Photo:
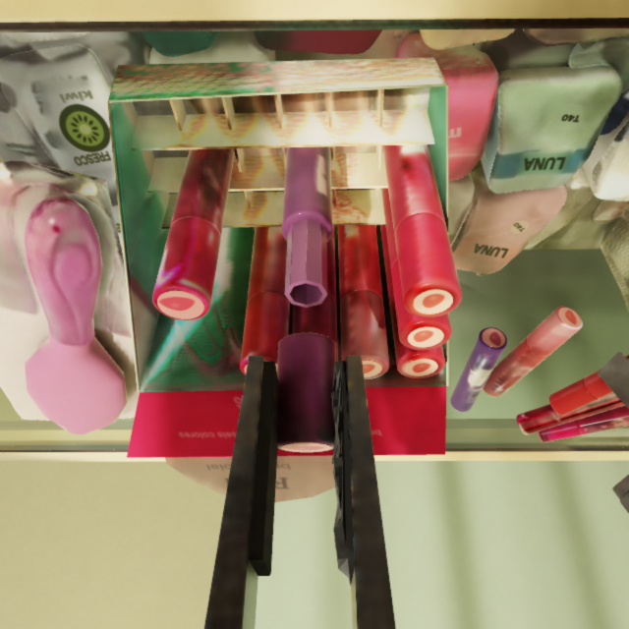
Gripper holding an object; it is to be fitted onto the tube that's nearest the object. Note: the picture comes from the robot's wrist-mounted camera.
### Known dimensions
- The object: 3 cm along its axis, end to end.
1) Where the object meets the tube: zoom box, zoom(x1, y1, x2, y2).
zoom(90, 260, 380, 550)
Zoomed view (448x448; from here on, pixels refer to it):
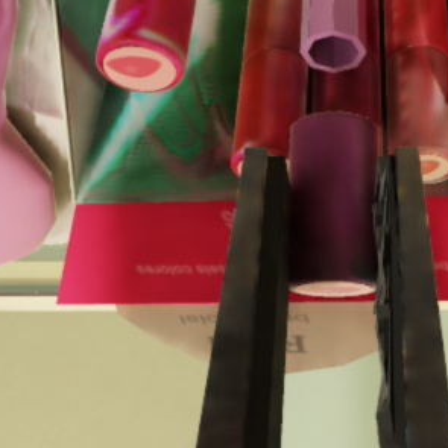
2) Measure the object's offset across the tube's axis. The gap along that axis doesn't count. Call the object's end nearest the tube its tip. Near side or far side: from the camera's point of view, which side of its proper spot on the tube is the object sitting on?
Far side
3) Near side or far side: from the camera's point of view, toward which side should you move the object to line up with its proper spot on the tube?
Near side
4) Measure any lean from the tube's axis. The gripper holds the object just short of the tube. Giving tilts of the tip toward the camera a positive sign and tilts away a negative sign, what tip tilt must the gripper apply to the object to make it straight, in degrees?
-12°
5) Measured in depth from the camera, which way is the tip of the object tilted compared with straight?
Toward the camera
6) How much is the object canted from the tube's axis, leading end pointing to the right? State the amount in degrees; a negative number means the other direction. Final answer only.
0
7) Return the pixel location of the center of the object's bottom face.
(334, 128)
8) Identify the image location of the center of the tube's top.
(333, 52)
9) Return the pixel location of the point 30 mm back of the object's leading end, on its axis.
(333, 288)
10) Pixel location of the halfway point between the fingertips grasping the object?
(333, 181)
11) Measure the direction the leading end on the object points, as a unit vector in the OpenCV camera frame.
[0.00, -0.90, 0.43]
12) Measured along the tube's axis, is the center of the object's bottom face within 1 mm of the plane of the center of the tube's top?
No
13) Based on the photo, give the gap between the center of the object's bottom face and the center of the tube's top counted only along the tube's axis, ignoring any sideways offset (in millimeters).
13.5 mm
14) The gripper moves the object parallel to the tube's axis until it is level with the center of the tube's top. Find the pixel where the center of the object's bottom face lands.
(335, 72)
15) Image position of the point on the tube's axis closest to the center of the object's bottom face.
(332, 108)
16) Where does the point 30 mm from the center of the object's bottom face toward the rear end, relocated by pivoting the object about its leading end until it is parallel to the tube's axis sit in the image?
(332, 277)
